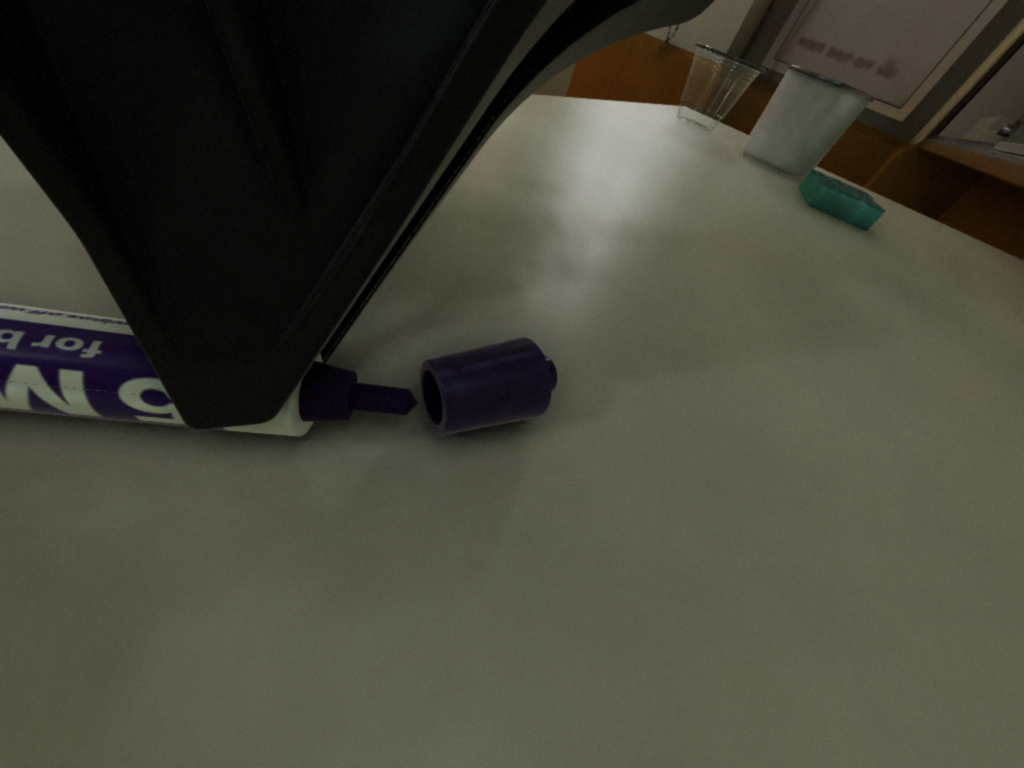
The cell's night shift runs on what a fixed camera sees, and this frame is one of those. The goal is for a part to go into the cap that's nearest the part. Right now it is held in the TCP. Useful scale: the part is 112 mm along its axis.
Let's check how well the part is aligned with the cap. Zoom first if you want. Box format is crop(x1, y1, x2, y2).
crop(290, 300, 540, 550)
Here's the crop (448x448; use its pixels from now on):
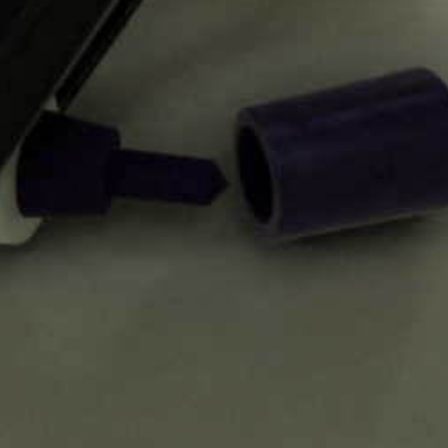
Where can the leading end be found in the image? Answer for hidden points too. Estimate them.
[230, 185]
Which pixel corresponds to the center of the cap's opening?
[254, 175]
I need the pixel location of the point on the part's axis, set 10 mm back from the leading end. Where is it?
[130, 173]
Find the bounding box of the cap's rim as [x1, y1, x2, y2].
[237, 125, 273, 224]
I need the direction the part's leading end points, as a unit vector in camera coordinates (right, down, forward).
[0.97, 0.13, 0.19]
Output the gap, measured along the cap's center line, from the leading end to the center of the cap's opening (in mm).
3.5
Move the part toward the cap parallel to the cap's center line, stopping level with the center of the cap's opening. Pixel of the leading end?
[262, 178]
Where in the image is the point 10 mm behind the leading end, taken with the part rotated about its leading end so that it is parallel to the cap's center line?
[130, 206]
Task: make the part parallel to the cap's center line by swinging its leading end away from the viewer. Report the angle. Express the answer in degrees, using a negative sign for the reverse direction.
17
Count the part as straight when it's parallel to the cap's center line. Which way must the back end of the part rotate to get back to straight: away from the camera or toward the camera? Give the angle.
Toward the camera, 17°
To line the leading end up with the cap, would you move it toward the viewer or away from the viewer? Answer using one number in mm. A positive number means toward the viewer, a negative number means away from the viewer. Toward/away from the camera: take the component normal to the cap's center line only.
-2.5
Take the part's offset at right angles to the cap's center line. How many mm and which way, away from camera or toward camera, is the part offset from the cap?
2.5 mm toward the camera.
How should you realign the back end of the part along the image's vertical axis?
Tilt it down
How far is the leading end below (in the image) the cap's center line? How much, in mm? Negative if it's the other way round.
0.5
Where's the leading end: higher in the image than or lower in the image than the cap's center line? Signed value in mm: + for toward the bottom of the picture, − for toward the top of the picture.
0.5
